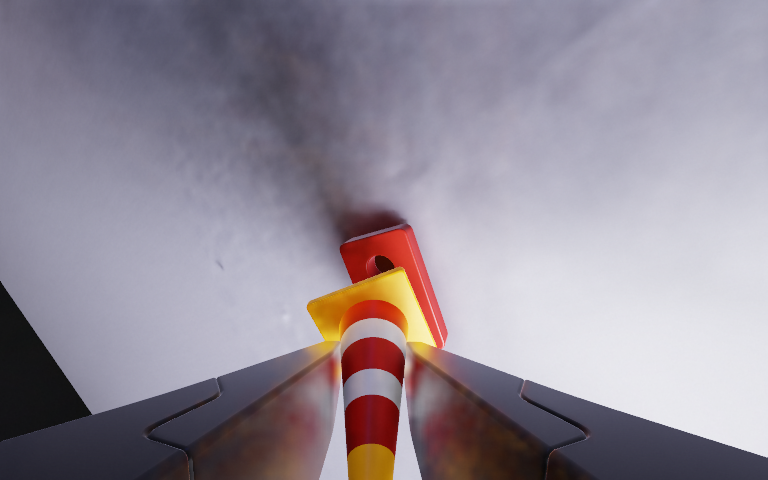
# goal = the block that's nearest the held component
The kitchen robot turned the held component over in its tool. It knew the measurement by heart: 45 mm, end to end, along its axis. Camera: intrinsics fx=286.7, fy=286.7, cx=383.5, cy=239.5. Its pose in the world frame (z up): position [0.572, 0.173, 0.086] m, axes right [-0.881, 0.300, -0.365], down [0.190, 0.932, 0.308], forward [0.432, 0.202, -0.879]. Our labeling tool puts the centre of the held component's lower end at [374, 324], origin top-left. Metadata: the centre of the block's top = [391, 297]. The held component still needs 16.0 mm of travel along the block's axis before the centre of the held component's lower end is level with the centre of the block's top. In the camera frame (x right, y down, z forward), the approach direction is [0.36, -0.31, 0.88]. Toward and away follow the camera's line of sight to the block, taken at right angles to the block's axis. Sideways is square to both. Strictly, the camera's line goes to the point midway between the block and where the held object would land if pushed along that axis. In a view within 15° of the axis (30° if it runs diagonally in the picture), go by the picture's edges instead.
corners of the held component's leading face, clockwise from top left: [306, 301], [402, 264], [436, 345], [349, 376]
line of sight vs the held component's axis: 35.3 degrees
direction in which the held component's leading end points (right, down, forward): [-0.02, -0.32, 0.95]
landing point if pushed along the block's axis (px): [393, 297]

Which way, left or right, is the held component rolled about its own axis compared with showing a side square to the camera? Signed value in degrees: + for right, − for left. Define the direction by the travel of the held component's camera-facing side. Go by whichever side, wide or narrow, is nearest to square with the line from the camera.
-23.9

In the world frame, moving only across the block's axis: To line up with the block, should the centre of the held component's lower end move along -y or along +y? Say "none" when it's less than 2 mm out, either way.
none

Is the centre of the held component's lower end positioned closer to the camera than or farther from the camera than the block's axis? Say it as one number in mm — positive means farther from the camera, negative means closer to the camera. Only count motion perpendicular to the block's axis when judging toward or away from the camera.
-0.5

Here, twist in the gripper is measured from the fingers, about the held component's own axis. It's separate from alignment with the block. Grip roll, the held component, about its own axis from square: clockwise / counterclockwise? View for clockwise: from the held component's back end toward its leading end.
counterclockwise

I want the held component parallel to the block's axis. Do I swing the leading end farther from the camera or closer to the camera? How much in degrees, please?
closer, 11.9 degrees

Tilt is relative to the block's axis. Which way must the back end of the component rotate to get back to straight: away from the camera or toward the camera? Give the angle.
Away from the camera, 11.9°

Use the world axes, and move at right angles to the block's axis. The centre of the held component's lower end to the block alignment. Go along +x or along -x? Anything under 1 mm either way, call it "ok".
ok

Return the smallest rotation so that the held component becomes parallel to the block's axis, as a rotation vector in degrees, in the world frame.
[7, 21, 0]

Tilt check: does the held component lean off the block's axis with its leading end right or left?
left

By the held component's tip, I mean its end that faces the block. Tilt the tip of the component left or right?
Right

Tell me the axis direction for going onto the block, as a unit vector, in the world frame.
[0.00, 0.00, -1.00]

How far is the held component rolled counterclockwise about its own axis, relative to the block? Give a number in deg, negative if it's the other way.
0.4

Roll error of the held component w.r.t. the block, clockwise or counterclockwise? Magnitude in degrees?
counterclockwise, 0.4 degrees
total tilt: 22.5 degrees
